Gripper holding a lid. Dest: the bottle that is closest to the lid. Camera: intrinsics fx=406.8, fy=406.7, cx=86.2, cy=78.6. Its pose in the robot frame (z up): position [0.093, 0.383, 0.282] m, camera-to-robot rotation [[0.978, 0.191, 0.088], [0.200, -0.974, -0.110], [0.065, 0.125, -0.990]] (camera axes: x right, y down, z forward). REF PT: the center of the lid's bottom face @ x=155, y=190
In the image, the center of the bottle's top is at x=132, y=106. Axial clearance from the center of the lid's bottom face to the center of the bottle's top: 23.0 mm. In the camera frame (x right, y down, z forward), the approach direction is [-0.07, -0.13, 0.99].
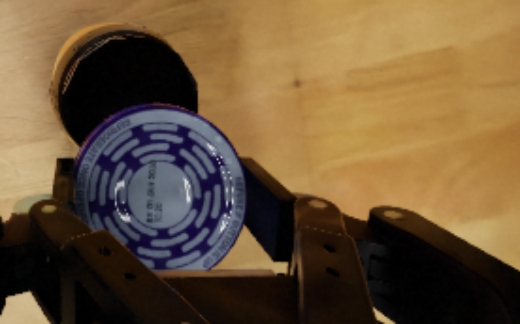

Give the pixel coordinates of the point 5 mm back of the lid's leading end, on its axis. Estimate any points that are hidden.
x=158, y=193
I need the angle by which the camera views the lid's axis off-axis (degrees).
16
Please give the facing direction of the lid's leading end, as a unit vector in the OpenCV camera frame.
[-0.03, 0.05, 1.00]
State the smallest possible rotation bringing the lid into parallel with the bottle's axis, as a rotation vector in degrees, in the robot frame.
[9, 4, 0]
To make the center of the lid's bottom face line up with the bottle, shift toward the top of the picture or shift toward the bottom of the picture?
Up
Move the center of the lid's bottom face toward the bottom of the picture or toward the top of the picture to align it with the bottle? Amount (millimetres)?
28 mm up
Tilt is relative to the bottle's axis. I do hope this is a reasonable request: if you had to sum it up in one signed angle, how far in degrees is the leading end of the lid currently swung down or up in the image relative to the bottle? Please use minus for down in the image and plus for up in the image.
-10°
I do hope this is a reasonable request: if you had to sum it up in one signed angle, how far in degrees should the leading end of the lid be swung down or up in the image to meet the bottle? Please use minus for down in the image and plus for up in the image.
+10°
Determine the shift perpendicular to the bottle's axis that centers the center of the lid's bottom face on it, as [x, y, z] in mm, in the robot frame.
[-11.1, 26.7, 0.0]
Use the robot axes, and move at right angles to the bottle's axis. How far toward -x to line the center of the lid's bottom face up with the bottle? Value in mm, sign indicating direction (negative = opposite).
11
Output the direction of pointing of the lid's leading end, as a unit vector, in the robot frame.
[0.07, -0.16, -0.98]
